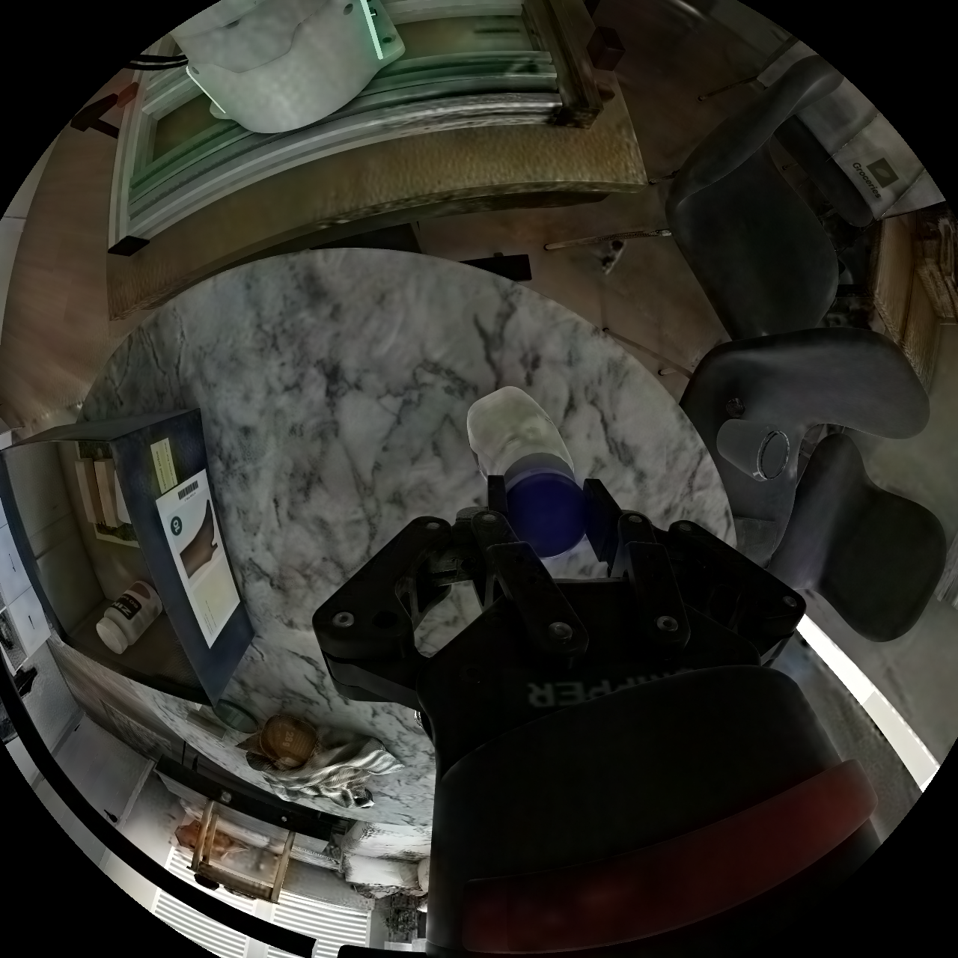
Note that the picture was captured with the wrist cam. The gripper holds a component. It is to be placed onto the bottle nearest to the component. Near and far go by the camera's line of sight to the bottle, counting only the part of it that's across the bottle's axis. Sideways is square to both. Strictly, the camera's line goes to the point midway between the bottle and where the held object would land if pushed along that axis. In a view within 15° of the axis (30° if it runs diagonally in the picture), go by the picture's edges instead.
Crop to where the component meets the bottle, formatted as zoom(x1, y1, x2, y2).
zoom(440, 400, 630, 590)
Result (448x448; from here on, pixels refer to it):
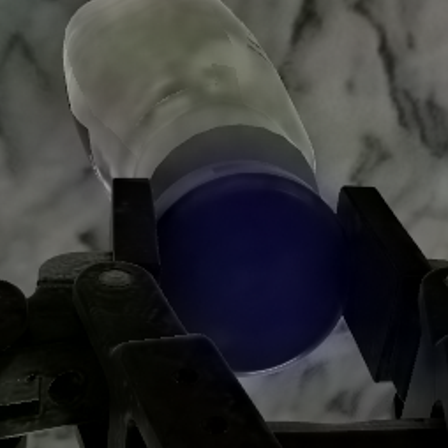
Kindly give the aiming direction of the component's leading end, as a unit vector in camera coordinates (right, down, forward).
[0.01, -0.20, 0.98]
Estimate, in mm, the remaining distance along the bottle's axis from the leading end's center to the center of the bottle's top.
4.5 mm
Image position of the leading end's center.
(236, 255)
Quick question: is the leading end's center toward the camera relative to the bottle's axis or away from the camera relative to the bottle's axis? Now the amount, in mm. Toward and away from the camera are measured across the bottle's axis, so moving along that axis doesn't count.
7.0 mm away
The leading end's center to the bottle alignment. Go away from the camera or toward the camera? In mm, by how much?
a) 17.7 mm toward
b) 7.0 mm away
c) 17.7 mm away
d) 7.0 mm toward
d
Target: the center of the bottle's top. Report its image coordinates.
(232, 211)
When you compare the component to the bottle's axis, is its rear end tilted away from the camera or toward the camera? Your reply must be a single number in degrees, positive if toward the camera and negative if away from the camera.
+9
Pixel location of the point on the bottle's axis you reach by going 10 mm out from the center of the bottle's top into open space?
(242, 230)
